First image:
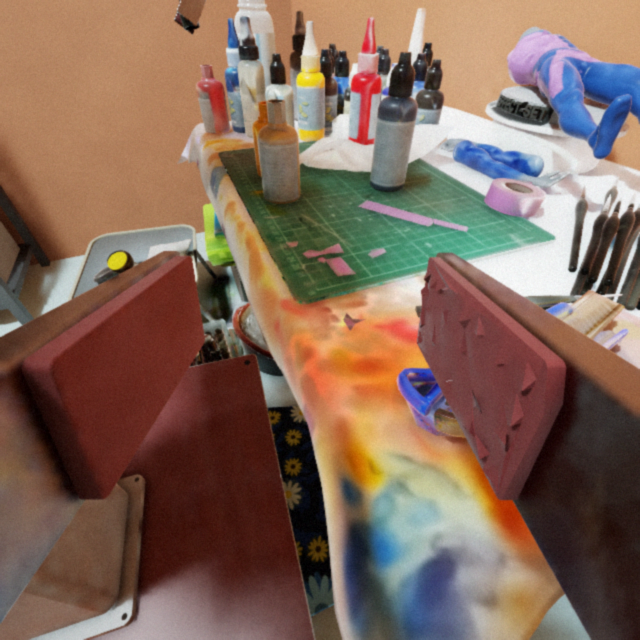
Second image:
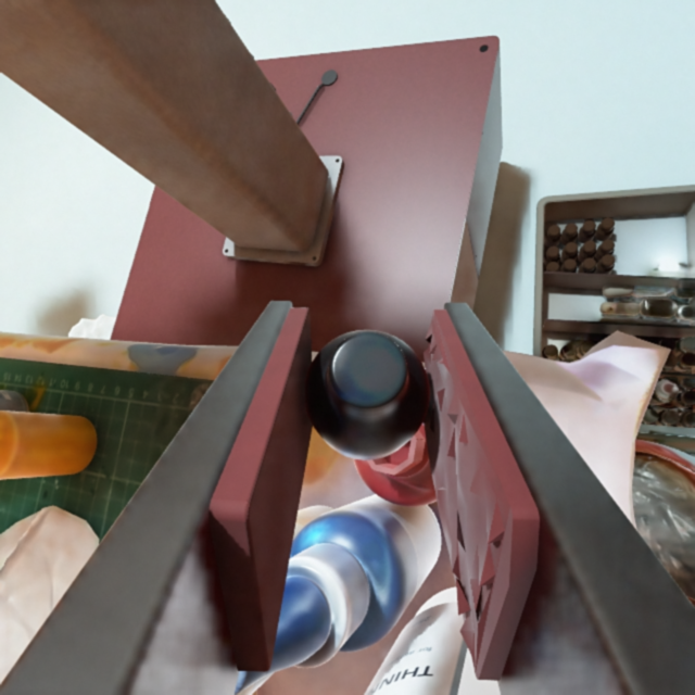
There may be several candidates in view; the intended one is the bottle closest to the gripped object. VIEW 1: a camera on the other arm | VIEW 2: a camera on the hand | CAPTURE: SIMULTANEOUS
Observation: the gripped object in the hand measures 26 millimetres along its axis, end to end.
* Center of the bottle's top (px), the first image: (205, 65)
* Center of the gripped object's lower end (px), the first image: (192, 27)
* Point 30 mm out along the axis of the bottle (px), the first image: (200, 34)
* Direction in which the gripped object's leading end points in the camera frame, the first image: [0.20, 0.85, 0.49]
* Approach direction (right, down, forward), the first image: [-0.01, 0.72, 0.69]
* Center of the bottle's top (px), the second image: (388, 444)
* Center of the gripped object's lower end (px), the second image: (365, 404)
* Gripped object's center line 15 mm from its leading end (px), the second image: (366, 389)
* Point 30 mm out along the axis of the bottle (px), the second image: (348, 444)
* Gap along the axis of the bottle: 36 mm
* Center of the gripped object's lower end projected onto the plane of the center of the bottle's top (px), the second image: (408, 416)
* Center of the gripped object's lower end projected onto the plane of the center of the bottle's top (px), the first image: (199, 65)

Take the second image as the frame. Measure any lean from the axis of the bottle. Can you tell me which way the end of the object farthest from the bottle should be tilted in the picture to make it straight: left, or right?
Left

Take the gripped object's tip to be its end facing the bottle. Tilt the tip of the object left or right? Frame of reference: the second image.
Right

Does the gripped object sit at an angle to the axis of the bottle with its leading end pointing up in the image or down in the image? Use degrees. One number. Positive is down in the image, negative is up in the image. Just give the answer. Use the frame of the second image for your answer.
4

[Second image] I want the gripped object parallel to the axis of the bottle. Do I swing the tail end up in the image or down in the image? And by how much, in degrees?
4° down

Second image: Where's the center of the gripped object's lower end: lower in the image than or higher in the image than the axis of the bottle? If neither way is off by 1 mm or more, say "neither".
Higher

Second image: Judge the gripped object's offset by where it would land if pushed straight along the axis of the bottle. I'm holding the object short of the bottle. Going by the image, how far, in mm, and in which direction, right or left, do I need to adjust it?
5 mm, left

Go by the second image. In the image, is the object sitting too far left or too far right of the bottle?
Right

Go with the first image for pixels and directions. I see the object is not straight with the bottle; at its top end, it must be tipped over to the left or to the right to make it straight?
It must be tipped to the right.

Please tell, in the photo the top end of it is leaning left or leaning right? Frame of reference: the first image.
left
